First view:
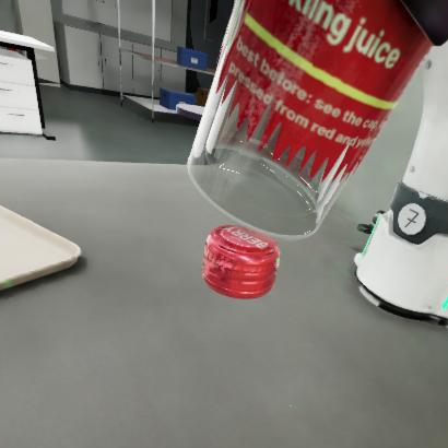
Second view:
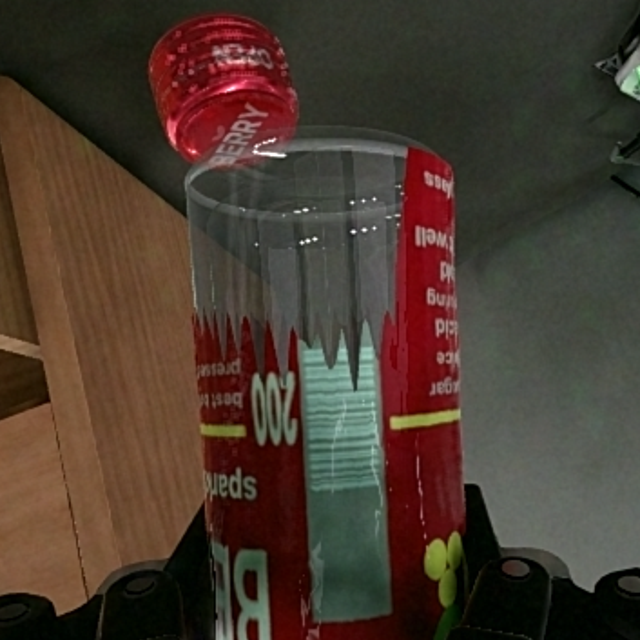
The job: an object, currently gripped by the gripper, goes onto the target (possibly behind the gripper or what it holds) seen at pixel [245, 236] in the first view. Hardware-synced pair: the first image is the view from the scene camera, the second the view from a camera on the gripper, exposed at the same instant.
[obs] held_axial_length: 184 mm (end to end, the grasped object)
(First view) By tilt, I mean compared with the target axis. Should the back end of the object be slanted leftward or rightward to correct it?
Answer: It should be slanted leftward.

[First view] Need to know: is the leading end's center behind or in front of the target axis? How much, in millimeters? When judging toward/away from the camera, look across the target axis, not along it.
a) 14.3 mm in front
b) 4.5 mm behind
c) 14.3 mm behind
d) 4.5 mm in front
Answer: c

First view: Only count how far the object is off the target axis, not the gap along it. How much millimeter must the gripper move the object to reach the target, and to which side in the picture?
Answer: 1.2 mm to the left

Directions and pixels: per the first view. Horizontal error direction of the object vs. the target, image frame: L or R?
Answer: R

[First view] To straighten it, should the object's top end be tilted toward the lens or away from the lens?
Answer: Away from the lens, 14 degrees.

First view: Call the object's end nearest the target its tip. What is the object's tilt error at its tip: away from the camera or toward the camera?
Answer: The tip is off by 14° away from the camera.

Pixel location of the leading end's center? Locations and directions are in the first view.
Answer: (254, 198)

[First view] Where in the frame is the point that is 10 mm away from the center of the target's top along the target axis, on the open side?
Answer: (249, 210)

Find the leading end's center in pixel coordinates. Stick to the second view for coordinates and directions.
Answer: (319, 165)

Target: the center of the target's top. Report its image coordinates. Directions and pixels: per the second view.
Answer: (238, 137)

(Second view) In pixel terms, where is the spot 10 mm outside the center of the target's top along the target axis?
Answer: (250, 180)

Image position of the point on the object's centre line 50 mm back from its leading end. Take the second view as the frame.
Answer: (331, 409)

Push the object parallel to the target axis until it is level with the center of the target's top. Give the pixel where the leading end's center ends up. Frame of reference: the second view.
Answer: (306, 123)

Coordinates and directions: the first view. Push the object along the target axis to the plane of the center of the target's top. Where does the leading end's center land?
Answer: (250, 223)

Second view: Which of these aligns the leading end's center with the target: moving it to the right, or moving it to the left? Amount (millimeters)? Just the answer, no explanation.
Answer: Left, 14.3 mm

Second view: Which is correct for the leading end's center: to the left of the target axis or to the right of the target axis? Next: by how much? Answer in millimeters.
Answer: Right, 14.3 mm

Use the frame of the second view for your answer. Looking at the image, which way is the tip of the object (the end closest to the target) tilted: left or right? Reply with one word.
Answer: right

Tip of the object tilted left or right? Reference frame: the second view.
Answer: Right
